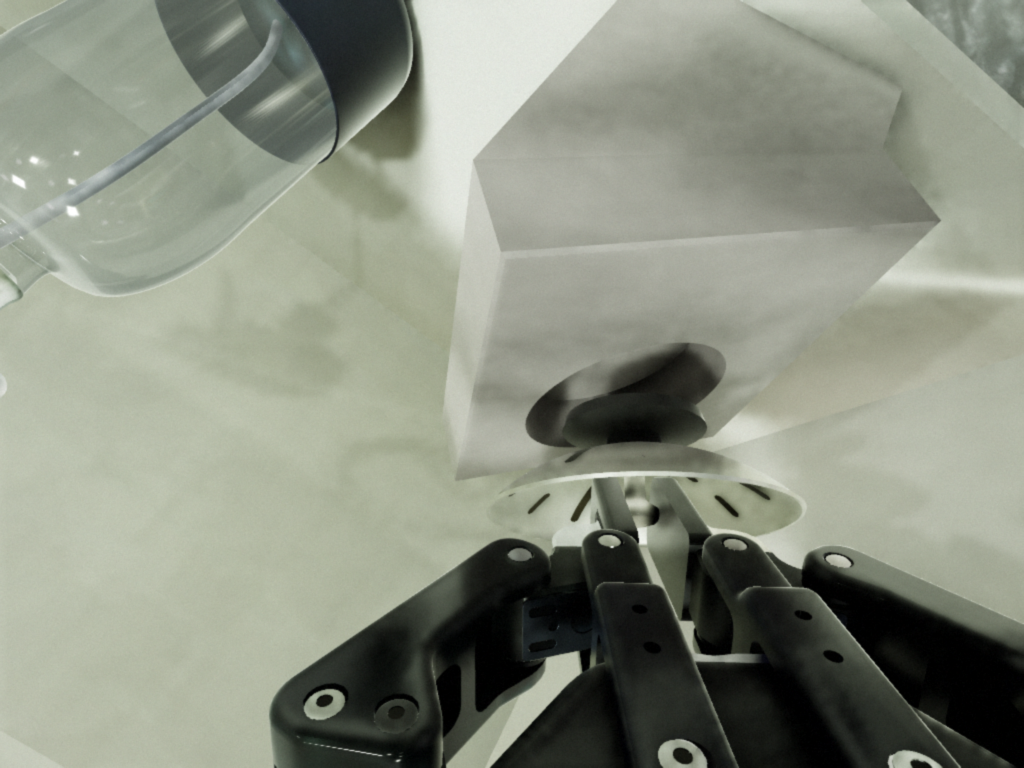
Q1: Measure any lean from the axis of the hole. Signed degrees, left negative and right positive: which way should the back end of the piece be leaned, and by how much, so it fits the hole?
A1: +16.0°

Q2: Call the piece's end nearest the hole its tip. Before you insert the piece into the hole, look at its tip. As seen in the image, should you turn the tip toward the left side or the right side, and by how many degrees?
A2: The left side, 16.0 degrees
